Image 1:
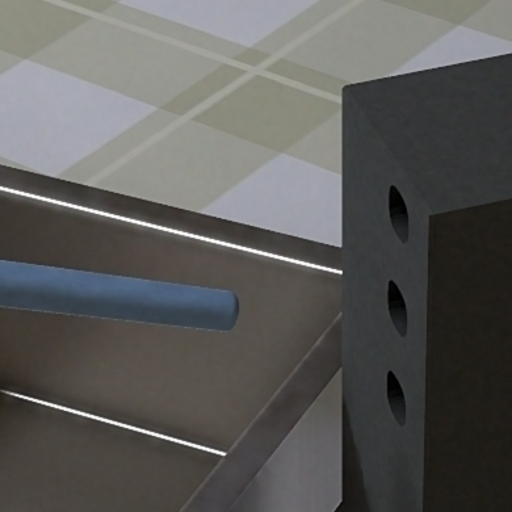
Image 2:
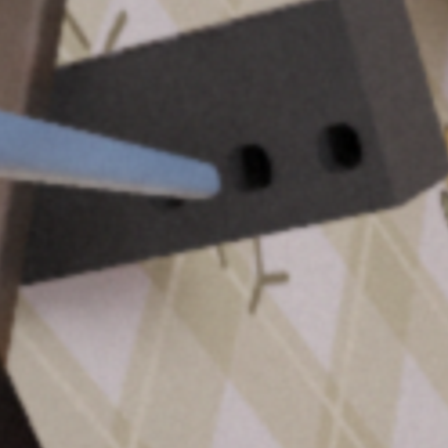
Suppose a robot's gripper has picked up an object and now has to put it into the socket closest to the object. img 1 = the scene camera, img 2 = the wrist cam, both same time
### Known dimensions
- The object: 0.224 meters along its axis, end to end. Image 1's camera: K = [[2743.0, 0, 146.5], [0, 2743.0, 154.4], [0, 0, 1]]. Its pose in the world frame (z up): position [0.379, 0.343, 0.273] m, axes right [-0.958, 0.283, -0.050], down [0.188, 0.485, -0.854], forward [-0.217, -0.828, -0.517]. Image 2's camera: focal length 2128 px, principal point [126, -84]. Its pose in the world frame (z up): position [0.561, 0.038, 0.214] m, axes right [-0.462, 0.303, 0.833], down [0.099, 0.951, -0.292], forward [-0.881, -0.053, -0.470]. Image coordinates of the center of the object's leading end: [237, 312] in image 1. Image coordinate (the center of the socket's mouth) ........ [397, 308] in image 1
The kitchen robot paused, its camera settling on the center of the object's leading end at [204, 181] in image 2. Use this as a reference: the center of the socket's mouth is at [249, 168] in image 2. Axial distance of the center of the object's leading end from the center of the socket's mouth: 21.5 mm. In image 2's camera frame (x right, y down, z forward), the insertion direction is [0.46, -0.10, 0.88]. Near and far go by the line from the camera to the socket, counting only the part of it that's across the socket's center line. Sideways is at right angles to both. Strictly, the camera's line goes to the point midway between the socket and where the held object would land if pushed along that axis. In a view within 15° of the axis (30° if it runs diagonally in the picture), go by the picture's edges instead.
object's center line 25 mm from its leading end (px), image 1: [48, 289]
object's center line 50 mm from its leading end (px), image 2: [98, 162]
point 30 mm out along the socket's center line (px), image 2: [160, 212]
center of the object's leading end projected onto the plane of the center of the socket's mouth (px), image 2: [265, 151]
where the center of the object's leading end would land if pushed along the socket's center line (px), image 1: [392, 279]
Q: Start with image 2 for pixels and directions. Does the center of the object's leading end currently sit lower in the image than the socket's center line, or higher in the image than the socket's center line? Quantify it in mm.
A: higher, 1.2 mm
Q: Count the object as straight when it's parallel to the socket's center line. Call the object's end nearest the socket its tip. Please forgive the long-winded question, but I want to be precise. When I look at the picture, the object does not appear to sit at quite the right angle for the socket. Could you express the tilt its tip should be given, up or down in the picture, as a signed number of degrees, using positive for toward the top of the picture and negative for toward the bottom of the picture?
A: +9°
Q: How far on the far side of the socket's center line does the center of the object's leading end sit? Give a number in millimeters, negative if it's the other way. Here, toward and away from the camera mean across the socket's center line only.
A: -3.7
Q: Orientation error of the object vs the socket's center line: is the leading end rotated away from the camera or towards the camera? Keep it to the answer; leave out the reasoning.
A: away
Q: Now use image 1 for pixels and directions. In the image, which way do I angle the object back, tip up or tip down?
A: Tip up
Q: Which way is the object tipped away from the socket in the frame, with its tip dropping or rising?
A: dropping
